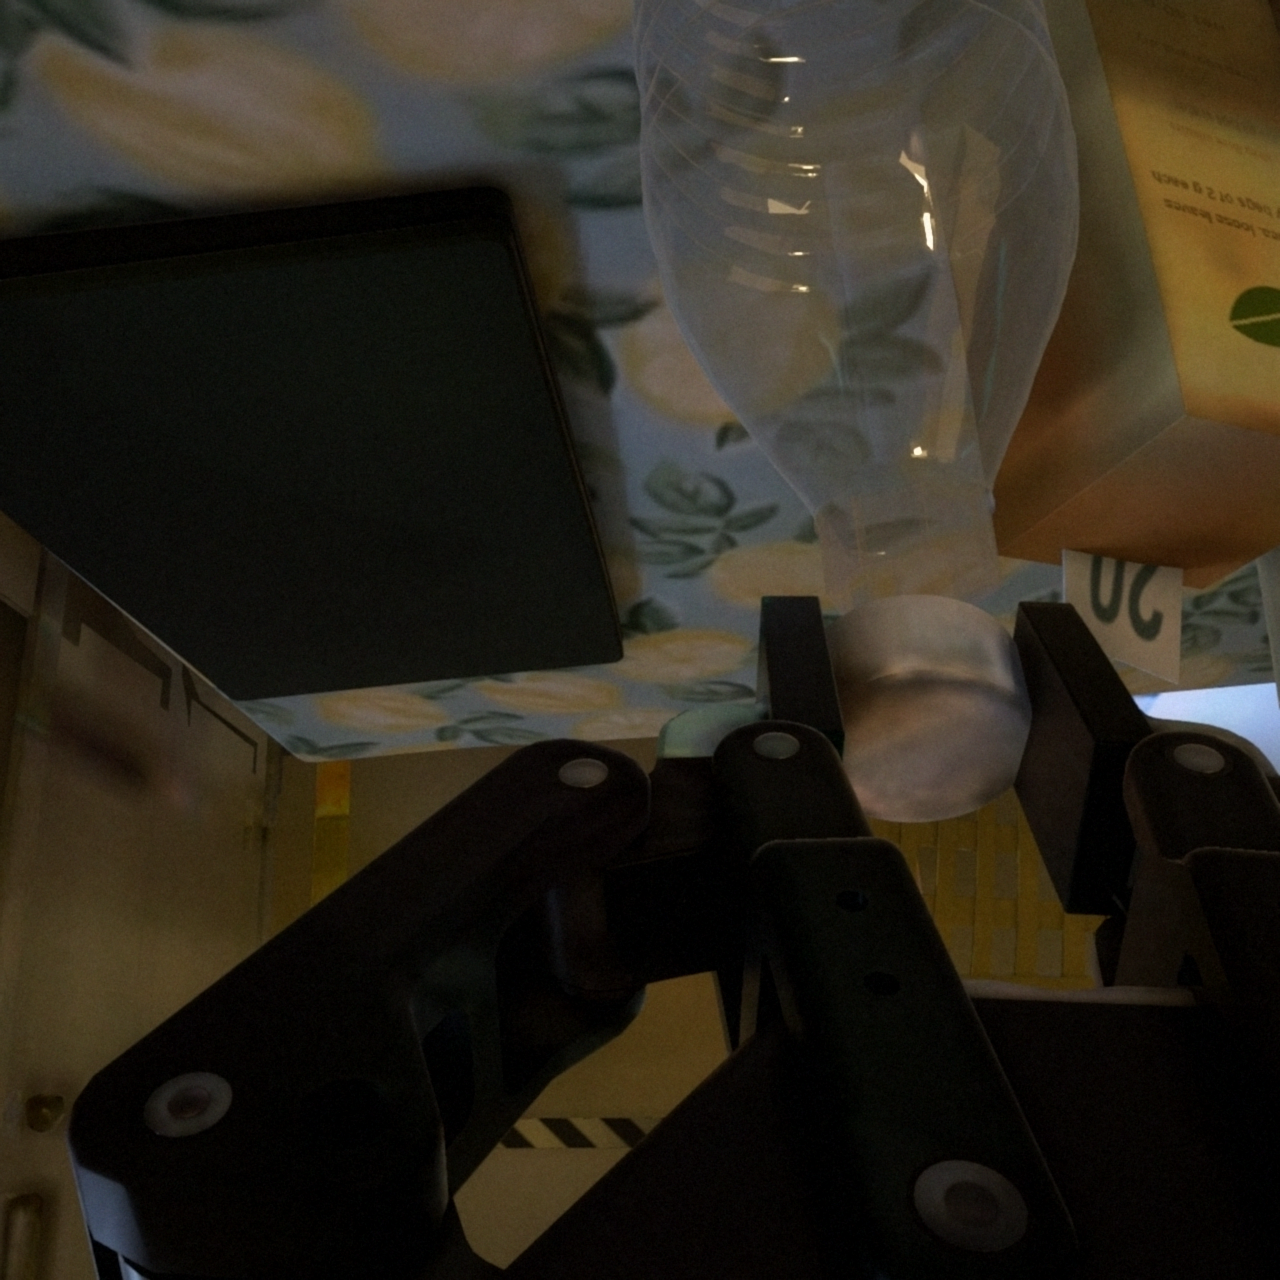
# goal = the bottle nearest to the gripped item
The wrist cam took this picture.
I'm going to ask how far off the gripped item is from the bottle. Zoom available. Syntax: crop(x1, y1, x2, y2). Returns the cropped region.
crop(740, 510, 1070, 840)
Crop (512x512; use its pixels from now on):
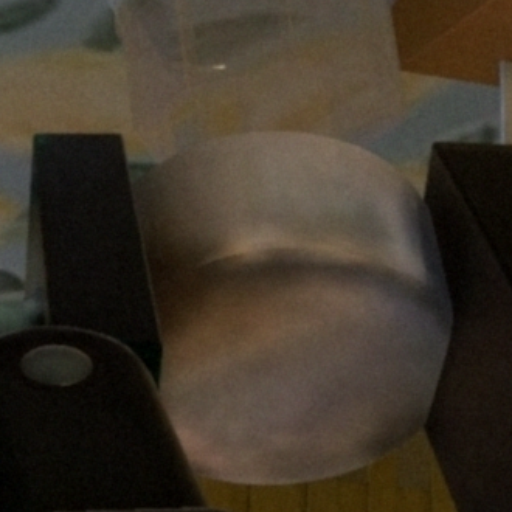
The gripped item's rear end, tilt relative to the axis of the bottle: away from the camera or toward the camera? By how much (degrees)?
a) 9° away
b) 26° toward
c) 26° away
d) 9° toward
b
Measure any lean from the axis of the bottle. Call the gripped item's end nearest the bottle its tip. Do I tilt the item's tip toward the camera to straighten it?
Yes.
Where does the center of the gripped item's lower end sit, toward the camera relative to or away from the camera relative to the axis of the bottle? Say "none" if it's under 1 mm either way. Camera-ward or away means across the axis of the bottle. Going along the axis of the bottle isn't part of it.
away
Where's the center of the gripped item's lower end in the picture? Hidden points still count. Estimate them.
(261, 252)
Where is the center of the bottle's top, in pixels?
(270, 124)
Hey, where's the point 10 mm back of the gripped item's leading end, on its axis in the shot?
(274, 338)
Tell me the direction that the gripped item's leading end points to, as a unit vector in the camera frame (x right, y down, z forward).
[0.05, -0.68, 0.74]
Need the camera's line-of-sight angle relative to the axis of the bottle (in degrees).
67°
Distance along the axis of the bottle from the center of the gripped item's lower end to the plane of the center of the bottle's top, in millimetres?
10.7 mm
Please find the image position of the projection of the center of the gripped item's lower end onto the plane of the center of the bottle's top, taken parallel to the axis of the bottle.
(245, 135)
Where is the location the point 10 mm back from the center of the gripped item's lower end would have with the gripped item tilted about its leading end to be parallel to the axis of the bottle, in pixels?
(277, 366)
